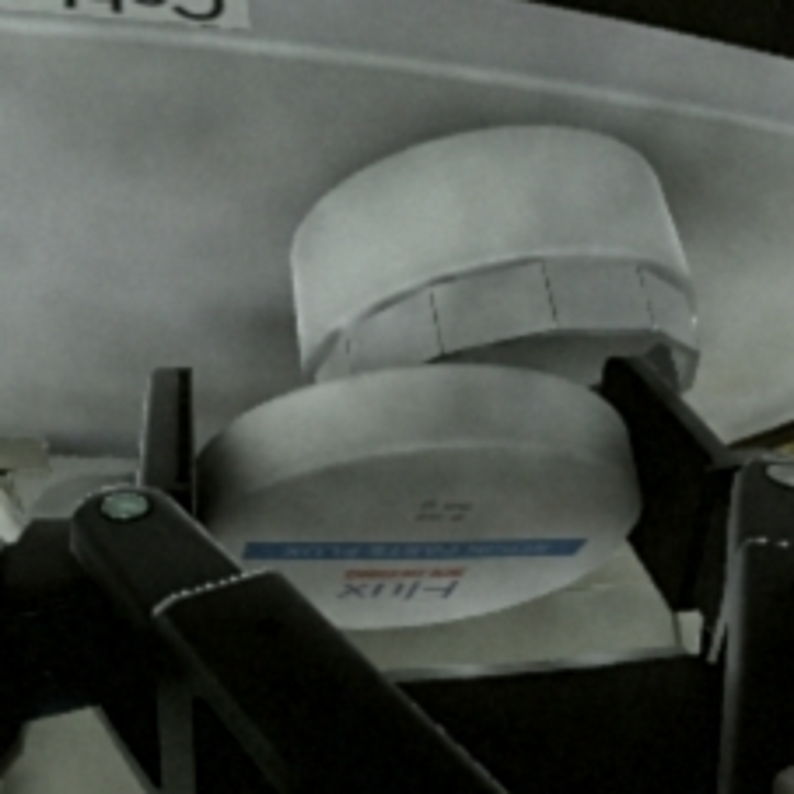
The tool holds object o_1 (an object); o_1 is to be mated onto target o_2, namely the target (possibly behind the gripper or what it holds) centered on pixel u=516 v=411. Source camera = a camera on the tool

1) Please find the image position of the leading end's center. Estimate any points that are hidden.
(408, 476)
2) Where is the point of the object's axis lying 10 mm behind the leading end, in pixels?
(415, 540)
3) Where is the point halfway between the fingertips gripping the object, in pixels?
(395, 406)
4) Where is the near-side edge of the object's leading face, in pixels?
(375, 363)
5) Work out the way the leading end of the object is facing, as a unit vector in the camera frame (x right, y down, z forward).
[-0.04, -0.83, 0.55]
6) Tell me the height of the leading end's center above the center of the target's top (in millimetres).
8
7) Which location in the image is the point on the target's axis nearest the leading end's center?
(526, 460)
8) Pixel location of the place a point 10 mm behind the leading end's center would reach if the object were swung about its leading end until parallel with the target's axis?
(418, 543)
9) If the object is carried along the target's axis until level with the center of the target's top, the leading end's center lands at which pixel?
(399, 425)
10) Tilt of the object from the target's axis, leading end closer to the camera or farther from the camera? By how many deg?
9 deg farther
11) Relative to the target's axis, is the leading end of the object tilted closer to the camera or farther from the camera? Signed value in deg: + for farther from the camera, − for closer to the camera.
9
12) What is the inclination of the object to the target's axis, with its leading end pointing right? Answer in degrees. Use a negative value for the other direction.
1
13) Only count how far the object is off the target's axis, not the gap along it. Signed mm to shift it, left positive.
-17 mm
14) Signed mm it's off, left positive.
17 mm
